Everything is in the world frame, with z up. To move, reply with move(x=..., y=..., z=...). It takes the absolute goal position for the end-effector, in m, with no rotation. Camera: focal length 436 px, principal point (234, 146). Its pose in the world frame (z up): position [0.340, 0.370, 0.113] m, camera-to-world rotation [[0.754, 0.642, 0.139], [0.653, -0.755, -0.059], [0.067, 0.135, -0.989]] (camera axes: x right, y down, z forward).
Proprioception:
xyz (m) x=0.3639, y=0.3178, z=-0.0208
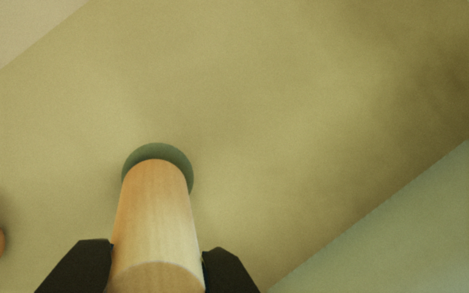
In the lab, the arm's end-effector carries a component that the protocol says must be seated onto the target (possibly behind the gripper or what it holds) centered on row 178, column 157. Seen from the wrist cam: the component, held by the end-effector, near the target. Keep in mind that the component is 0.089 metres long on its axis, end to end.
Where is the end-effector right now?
x=0.3639, y=0.3178, z=-0.0208

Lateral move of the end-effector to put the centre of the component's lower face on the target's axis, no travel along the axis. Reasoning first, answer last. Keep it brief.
Now at x=0.3639, y=0.3178, z=-0.0208
Move by x=-0.0018, y=0.0031, z=0.0000
x: 0.3639 - 0.0018 = 0.3621
y: 0.3178 + 0.0031 = 0.3209
z: -0.0208 + 0.0000 = -0.0208
Final answer: move(x=0.3621, y=0.3209, z=-0.0208)
